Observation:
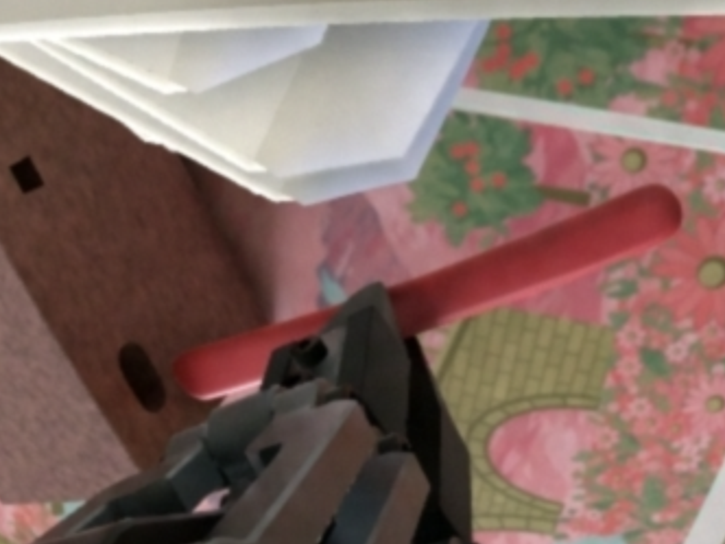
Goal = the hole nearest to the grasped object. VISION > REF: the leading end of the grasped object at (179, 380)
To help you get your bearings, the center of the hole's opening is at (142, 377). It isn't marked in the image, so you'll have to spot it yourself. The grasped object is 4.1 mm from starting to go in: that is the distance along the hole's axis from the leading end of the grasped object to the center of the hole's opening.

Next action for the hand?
Swing the grasped object's tail end 3° toward the bottom of the picture and 5° to the far side, pivoting on its leading end. Move the grasped object 0.27 cm toward the top of the picture and 0.91 cm to the near side. Then slide it straight in.
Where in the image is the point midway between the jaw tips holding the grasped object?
(385, 309)
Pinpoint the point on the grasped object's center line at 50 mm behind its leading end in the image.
(337, 332)
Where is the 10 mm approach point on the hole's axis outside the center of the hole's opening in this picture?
(172, 371)
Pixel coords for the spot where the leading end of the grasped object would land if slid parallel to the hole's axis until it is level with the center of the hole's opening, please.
(167, 382)
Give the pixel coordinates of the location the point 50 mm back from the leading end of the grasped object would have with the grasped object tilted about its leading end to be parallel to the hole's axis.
(349, 339)
